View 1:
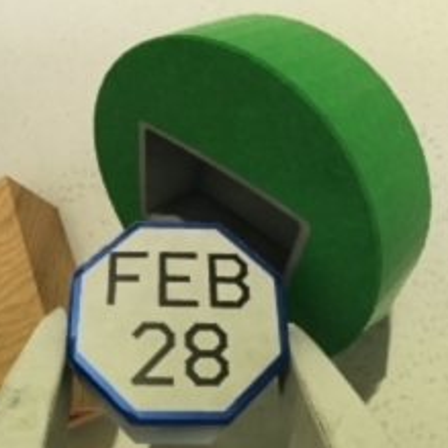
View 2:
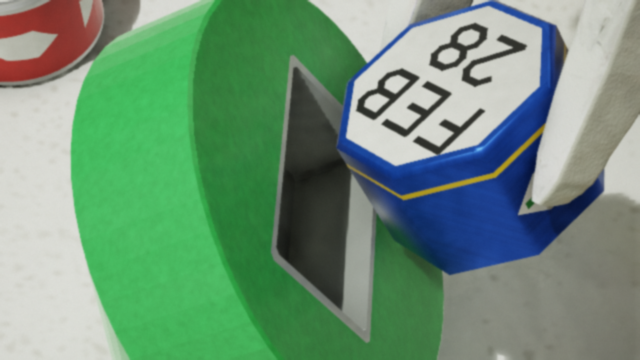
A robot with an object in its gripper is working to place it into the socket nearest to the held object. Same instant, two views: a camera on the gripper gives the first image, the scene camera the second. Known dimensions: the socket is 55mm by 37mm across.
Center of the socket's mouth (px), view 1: (210, 217)
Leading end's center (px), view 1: (239, 279)
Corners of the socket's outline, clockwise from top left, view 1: (144, 126), (302, 224), (270, 309), (145, 215)
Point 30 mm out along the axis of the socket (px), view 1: (134, 270)
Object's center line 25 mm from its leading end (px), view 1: (180, 333)
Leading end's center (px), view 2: (370, 162)
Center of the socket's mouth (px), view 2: (329, 196)
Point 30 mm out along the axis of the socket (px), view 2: (439, 158)
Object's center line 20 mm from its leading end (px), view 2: (445, 143)
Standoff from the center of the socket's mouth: 3.6 mm
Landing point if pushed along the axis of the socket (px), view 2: (358, 167)
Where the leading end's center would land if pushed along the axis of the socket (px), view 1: (247, 272)

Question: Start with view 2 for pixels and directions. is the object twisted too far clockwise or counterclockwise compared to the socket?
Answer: clockwise

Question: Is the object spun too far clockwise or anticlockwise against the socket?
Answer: clockwise

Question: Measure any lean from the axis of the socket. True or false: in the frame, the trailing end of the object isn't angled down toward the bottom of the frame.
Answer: False

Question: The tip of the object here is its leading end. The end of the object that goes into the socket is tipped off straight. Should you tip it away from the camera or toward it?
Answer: away

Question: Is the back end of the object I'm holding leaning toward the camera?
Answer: No.

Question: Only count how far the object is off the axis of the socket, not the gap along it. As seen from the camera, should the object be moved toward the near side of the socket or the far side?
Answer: near

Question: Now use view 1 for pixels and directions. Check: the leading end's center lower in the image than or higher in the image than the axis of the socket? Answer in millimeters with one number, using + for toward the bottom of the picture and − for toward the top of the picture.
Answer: +19.7

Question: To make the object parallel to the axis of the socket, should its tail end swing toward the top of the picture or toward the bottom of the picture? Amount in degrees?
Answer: 3 degrees up

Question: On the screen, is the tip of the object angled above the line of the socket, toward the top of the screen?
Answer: Yes
